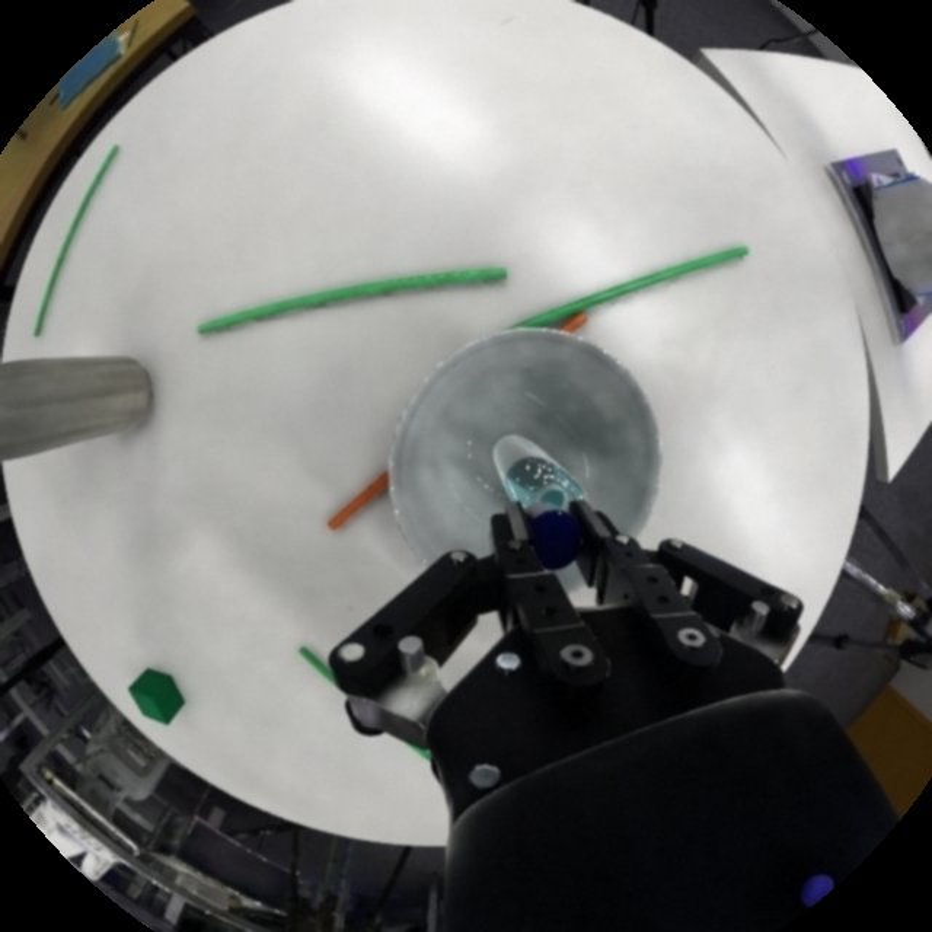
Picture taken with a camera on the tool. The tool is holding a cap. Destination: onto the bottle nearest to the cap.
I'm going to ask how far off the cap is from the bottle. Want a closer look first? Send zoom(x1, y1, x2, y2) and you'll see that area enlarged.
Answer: zoom(460, 440, 610, 590)
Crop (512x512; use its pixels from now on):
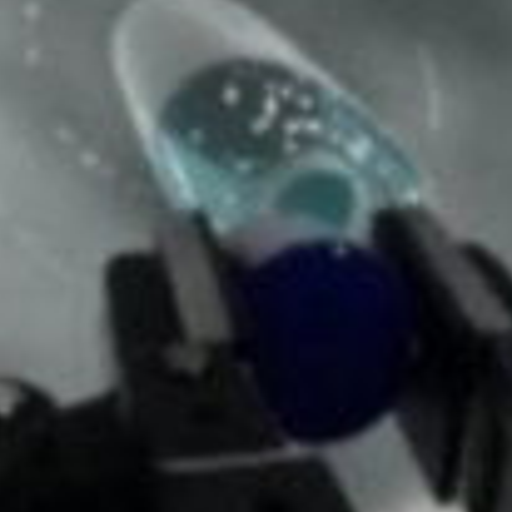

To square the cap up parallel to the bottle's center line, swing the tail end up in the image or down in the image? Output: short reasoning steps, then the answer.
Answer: Leading end at (275,299)
20 mm back along its center line: (308,334)
If it were straight, that would be at (307,359)
The difference has a component of 24.5 px up in the image
At about 7.75 px/mm, that's 24.5 / 7.75 = 3.2 mm
Its tail end leans asin(3.2 / 20) = 9° that way, so its leading end points down in the image
Answer: down

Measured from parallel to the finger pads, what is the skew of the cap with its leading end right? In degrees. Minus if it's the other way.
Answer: 0

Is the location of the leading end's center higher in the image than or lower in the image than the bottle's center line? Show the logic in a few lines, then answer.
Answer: Leading end at (275,299), bottle at (308,201)
Gap along the axis ≈ 19.4 mm
Pushed straight on, it lands at (250,252)
Its miss has a component of 49.8 px down in the image
Scale that way ≈ 6.51 px/mm
Offset = 49.8 / 6.51 = 7.6 mm
Answer: lower

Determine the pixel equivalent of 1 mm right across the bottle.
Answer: 6.6

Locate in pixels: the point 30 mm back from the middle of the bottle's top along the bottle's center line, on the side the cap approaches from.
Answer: (360,271)
